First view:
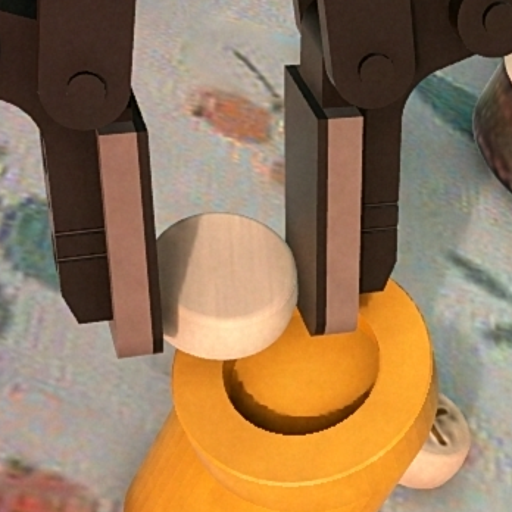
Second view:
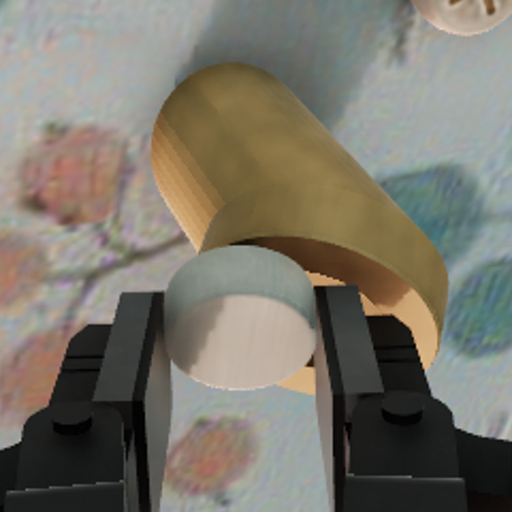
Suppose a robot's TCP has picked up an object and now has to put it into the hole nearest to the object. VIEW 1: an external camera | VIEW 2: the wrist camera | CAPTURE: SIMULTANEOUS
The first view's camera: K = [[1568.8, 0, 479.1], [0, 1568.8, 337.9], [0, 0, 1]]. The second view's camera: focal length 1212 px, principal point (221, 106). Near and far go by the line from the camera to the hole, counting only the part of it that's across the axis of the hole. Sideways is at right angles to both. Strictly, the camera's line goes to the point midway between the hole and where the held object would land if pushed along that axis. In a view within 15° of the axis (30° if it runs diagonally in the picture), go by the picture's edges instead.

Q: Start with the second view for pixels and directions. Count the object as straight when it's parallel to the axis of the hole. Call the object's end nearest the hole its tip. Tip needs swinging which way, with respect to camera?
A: Toward the camera.

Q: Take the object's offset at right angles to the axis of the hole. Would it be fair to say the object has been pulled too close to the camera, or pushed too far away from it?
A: pulled

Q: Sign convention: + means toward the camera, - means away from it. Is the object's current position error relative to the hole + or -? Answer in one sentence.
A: The error is +.

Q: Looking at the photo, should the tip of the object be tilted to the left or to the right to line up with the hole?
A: To the right.

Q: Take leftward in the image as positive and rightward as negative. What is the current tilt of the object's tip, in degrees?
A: 15°

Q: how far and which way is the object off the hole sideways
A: 12.1 mm left

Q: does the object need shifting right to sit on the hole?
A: yes
